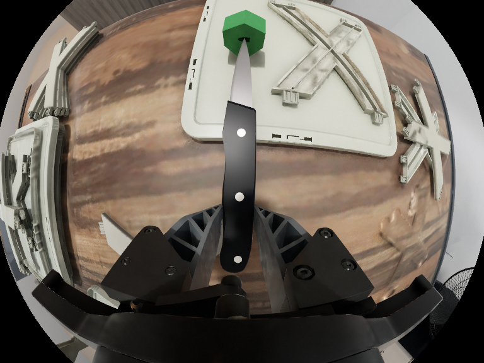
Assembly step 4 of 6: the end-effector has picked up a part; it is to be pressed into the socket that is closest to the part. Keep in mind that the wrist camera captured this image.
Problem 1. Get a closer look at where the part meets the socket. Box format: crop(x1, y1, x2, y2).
crop(170, 0, 270, 100)
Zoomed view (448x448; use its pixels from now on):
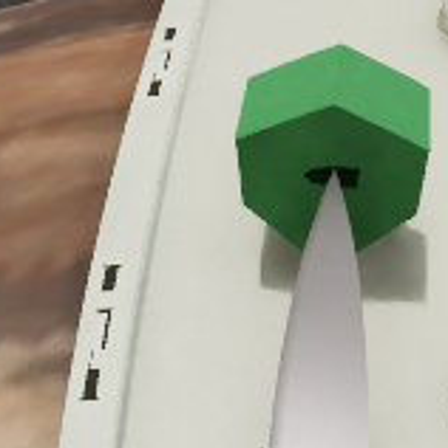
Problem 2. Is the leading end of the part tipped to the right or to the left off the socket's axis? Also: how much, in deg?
1.0° left
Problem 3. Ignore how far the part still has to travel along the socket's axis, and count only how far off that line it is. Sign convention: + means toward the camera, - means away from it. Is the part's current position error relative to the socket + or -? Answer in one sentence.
The error is +.
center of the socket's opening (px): [330, 176]
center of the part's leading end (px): [334, 170]
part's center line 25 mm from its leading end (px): [327, 261]
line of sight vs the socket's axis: 44.6°
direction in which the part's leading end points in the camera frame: [0.05, -1.00, -0.04]
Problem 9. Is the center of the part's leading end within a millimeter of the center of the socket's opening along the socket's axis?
yes
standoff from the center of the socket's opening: 0.4 mm
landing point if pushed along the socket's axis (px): [334, 169]
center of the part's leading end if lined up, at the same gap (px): [330, 178]
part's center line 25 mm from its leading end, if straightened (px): [325, 261]
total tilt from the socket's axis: 1.0°
